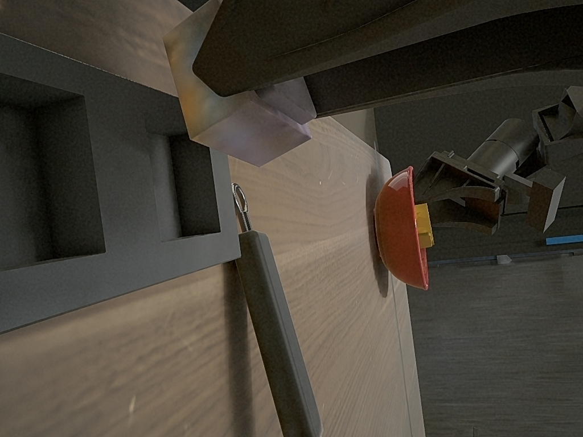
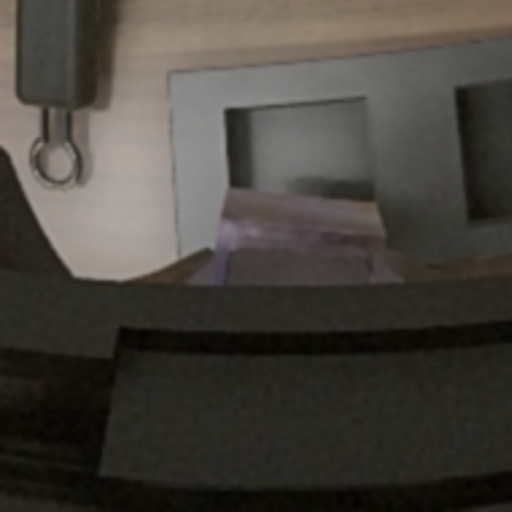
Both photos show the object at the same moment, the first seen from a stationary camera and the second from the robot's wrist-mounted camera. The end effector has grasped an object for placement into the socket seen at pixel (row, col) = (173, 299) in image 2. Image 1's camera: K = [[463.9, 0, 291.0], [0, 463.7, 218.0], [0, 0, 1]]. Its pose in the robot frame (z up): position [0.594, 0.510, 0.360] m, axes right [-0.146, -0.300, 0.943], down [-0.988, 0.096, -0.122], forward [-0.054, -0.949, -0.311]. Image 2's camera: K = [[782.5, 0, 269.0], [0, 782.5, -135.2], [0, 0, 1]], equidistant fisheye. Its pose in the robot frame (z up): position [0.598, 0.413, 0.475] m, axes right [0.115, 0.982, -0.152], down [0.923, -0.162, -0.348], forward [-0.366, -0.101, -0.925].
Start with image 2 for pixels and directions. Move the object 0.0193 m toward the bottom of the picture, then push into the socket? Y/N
No. That move goes the wrong way. Swing the object's tail end 7° to the left and 16° toward the top of the picture, pivoting on its leading end. Turn it 13° anticlockwise, as seen from its tail end. Shift the object 0.0193 m toward the top of the picture. Then guide it straight in.
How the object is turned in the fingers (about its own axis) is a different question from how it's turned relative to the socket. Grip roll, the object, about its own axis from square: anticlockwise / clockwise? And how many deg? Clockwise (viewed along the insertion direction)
clockwise, 7°
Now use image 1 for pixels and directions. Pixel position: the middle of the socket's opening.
(186, 179)
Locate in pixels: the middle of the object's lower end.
(213, 106)
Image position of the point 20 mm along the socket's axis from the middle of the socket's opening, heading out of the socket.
(250, 168)
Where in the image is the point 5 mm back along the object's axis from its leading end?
(227, 98)
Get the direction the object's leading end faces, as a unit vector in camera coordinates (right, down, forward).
[-0.83, 0.40, 0.40]
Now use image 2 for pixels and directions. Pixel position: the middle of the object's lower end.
(292, 261)
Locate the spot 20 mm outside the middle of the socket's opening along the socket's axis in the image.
(288, 177)
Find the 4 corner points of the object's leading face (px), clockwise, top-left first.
(226, 186), (375, 202), (353, 329), (211, 314)
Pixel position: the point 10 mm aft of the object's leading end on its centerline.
(292, 281)
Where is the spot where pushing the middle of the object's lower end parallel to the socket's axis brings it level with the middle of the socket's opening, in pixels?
(297, 255)
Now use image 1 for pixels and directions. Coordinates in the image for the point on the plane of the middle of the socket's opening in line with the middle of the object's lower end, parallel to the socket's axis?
(181, 114)
